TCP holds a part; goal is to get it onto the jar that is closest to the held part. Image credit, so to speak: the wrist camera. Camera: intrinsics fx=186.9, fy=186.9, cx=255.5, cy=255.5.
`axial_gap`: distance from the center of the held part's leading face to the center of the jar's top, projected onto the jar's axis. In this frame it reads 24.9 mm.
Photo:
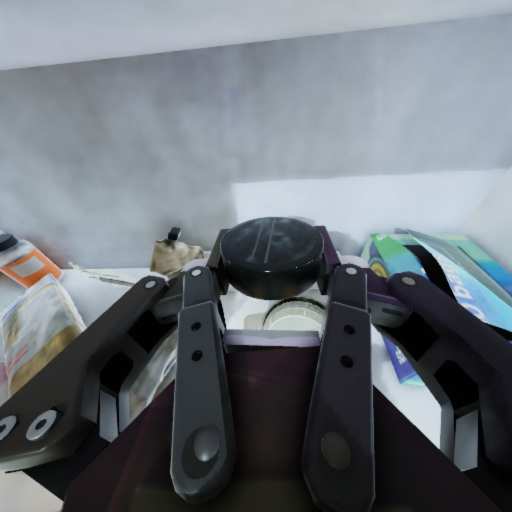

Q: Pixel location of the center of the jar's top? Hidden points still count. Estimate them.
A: [302, 330]
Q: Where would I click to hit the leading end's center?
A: [271, 265]
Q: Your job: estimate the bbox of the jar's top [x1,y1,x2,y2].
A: [260, 295, 348, 380]
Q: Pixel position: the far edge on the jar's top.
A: [302, 295]
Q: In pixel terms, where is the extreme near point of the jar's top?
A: [302, 380]
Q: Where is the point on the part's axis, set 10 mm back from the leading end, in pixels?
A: [271, 251]
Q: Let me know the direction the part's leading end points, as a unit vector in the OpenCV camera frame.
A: [0.08, 0.81, 0.59]
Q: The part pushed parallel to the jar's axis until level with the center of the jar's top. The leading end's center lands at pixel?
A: [272, 290]
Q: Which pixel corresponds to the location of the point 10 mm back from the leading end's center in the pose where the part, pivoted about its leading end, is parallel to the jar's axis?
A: [271, 252]
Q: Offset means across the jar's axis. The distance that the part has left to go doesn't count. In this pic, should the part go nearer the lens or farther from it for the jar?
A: Nearer
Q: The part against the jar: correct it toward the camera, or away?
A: toward the camera
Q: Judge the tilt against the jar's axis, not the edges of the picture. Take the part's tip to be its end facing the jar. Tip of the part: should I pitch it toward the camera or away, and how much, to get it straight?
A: Away, 7°
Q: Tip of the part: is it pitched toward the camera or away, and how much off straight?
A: Toward, 7°
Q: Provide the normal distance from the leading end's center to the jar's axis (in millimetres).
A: 32.9
